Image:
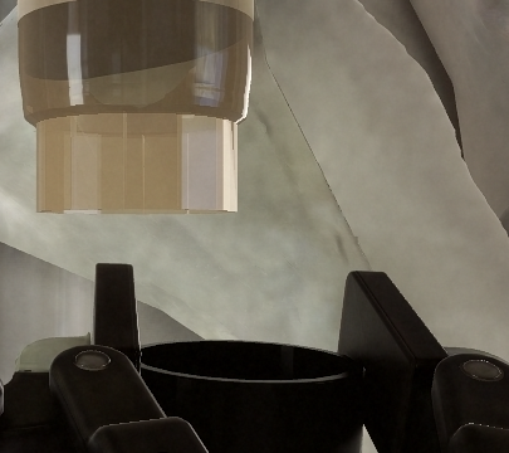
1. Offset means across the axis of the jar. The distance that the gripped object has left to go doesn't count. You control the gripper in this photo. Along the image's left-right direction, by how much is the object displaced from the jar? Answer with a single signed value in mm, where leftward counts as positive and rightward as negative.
-20.1 mm

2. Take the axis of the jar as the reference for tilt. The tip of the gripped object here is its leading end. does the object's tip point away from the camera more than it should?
no

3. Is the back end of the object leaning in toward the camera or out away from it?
away
